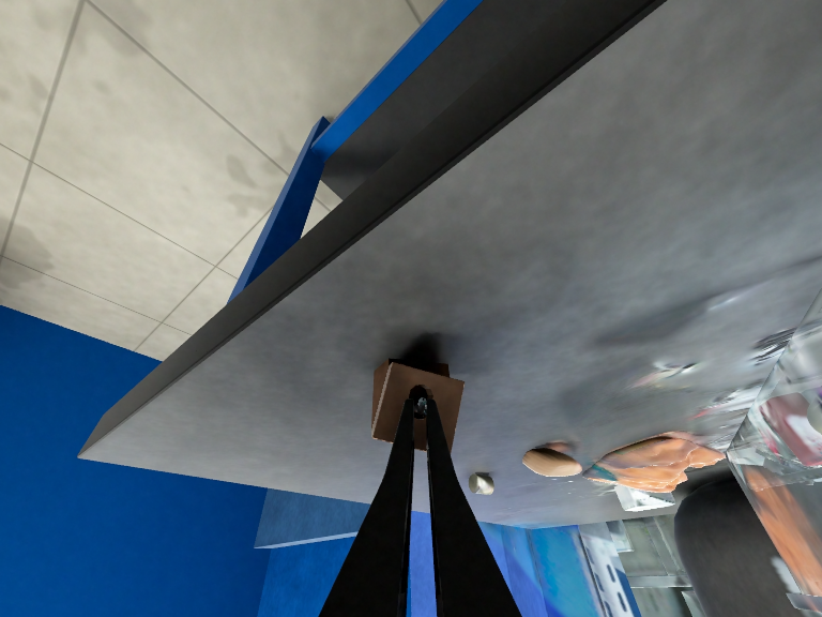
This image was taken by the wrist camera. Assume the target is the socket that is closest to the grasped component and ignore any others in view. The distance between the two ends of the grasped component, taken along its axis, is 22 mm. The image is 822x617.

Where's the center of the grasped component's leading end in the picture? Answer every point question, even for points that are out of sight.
[420, 411]
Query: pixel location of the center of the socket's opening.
[421, 396]
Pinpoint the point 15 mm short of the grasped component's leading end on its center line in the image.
[421, 405]
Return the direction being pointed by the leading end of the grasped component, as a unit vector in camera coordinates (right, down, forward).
[-0.02, 0.47, 0.88]
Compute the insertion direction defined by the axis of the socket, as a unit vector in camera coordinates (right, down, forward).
[-0.14, 0.26, 0.96]
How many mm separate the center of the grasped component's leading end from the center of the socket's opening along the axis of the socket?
Hard to tell from nearly end-on: roughly 0 to 14 mm. A look from the side would settle it.
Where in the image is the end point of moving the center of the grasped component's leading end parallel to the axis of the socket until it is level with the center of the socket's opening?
[417, 410]
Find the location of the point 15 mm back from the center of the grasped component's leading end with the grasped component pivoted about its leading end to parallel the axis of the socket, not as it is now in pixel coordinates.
[426, 414]
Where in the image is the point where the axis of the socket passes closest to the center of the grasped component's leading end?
[423, 396]
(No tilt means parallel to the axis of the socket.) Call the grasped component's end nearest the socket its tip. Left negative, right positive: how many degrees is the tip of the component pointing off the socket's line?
7.0°
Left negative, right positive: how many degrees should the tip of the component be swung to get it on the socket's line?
-7.0°
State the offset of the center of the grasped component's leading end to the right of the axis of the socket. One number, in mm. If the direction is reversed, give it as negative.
-2
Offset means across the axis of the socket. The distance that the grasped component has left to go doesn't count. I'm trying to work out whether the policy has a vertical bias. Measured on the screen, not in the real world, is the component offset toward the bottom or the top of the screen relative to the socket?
Bottom
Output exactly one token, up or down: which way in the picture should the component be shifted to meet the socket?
up
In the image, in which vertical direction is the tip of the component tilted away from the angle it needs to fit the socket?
Down
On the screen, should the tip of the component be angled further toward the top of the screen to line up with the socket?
Yes
